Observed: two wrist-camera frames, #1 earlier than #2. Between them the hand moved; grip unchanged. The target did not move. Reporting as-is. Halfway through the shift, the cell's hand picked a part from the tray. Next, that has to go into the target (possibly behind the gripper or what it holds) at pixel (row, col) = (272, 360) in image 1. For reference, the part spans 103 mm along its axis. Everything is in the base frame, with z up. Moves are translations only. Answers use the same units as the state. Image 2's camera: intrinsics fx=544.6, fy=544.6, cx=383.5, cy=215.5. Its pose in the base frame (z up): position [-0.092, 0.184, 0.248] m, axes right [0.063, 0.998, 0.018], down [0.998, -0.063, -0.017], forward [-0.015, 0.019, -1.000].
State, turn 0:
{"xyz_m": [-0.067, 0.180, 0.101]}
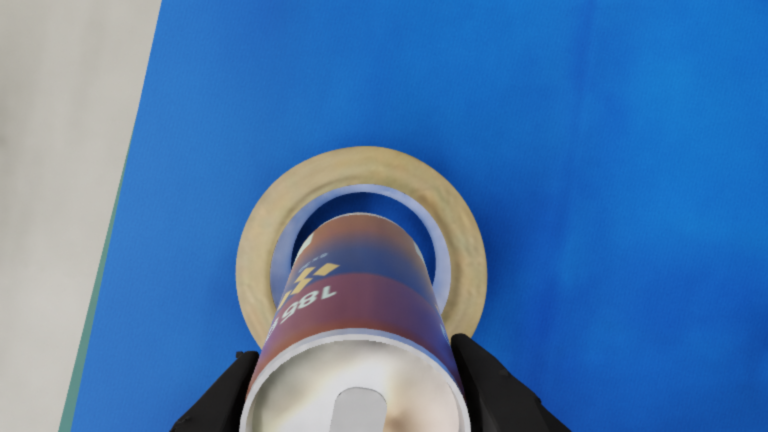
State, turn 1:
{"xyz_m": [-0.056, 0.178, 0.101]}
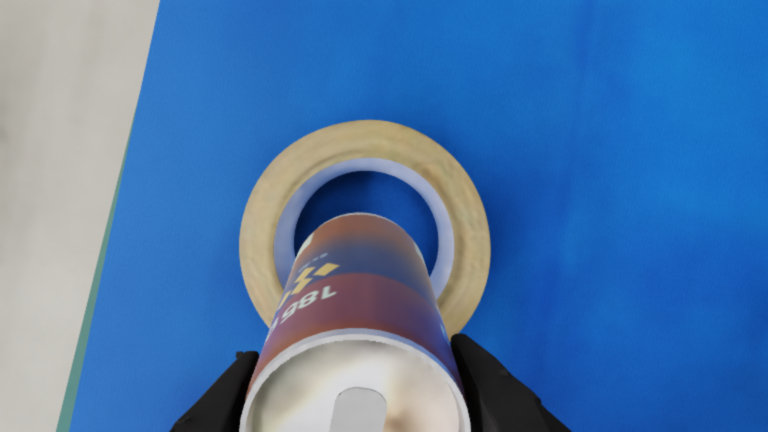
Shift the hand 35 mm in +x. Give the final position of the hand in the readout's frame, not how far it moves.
[-0.021, 0.178, 0.101]
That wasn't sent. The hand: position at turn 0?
[-0.067, 0.180, 0.101]
